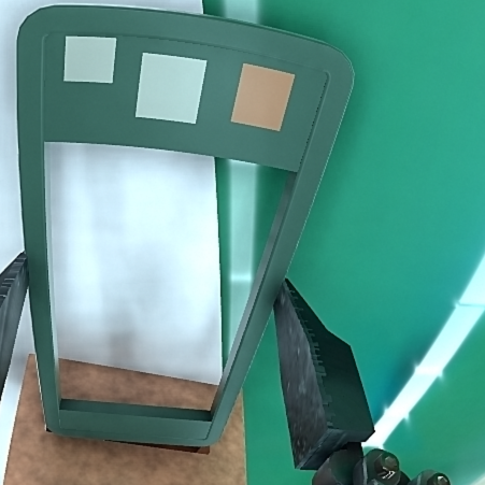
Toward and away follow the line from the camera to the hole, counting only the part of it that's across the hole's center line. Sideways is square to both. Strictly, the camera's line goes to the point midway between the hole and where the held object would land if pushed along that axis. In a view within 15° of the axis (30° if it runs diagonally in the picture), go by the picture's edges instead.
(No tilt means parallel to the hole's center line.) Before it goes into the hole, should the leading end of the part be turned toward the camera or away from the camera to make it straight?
away
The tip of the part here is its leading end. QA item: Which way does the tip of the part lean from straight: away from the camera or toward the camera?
The tip leans 5° toward the camera.
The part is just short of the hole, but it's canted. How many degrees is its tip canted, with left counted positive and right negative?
-11°
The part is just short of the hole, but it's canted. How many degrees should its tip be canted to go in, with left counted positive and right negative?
+11°
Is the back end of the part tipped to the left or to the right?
left
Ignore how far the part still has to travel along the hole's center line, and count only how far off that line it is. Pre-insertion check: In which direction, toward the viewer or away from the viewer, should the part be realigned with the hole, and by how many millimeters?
Away from the viewer, 3.5 mm
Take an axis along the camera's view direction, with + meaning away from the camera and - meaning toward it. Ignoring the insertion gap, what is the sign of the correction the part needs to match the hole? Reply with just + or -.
+
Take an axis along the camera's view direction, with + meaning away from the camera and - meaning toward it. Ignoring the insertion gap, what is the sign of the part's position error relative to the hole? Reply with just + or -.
-
